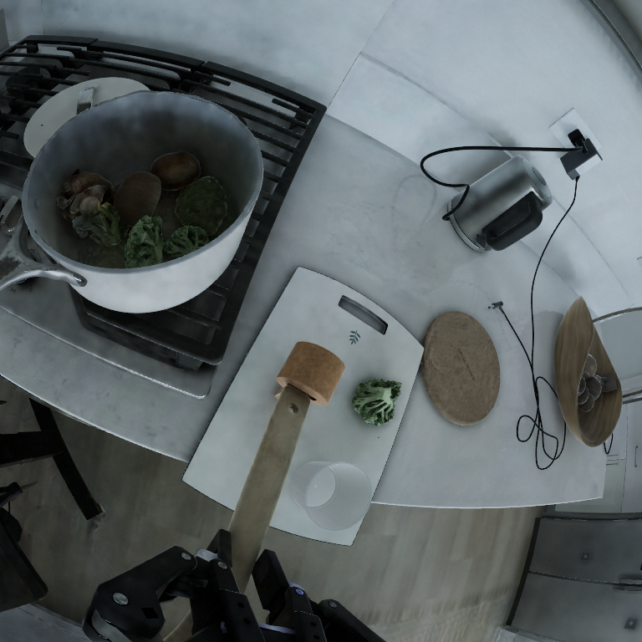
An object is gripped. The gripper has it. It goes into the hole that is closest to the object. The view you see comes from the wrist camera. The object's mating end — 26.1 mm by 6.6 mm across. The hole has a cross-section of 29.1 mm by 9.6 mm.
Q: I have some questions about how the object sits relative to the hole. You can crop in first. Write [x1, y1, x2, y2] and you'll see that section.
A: [210, 350, 370, 510]
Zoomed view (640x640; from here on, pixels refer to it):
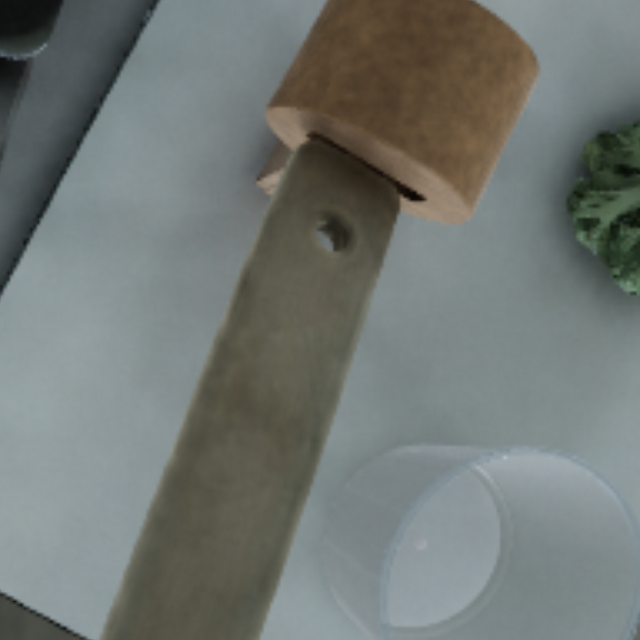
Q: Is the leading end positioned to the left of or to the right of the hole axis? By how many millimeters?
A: 2.9 mm left
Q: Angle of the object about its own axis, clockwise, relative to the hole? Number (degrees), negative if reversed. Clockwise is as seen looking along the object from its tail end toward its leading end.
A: 1
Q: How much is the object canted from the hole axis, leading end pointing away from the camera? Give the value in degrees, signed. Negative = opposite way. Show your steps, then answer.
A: If it were straight, the object would be seen about 76° from end-on
It's seen about 53° from end-on
Its tail end leans 76 - 53 = 23° nearer to the camera, so its leading end points further from the camera
Answer: 23
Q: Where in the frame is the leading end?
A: [352, 164]
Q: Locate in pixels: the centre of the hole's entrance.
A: [365, 167]
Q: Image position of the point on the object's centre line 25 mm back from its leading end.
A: [317, 259]
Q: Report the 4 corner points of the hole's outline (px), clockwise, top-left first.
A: [302, 135], [315, 130], [430, 200], [413, 203]
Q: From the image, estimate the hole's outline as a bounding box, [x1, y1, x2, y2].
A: [302, 130, 430, 203]
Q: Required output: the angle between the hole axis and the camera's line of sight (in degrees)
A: 76
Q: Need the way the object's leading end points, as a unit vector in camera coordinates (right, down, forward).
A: [0.23, -0.60, 0.77]
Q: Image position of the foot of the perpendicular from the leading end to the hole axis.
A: [361, 176]
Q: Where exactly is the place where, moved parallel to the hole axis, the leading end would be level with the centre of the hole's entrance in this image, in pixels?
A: [356, 156]
